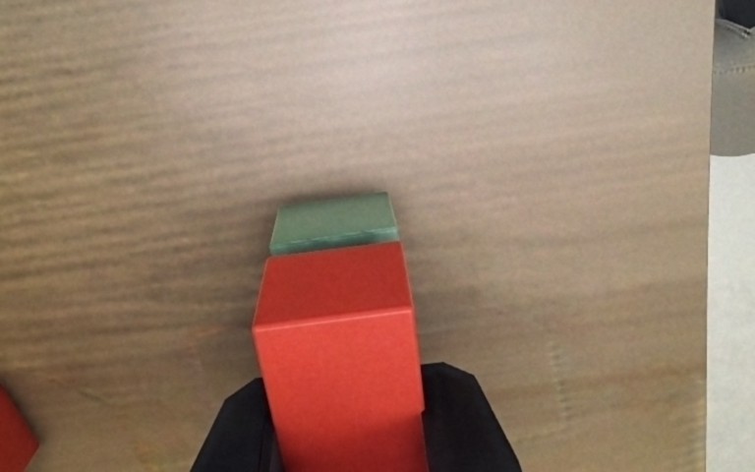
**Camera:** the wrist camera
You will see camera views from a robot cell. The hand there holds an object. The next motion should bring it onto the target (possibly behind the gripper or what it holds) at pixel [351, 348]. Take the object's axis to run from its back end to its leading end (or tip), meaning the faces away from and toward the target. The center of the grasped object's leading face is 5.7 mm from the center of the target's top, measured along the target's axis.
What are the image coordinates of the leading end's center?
(351, 360)
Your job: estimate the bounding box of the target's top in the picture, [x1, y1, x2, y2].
[267, 225, 426, 457]
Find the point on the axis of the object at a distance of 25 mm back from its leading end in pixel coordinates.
(353, 430)
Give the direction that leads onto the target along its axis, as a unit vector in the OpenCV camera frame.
[-0.06, -0.34, 0.94]
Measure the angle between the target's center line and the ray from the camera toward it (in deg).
29°
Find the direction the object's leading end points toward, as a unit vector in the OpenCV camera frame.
[-0.05, -0.42, 0.91]
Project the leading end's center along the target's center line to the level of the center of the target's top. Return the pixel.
(351, 348)
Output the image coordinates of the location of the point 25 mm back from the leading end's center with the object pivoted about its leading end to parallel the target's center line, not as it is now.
(355, 422)
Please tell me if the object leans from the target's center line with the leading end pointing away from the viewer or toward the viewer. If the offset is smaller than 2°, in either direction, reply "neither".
toward
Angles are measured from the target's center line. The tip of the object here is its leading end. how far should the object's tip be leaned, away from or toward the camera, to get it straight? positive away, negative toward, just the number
+5°
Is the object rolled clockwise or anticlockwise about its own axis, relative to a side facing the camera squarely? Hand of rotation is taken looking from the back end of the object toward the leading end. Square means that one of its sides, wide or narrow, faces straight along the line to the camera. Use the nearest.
anticlockwise
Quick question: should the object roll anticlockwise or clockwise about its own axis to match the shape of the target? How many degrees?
0°
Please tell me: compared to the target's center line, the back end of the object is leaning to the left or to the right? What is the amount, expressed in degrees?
left, 1°
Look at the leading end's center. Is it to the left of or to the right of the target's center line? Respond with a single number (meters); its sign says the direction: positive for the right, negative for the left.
-0.0001
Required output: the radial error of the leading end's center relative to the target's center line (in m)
0.0001 m
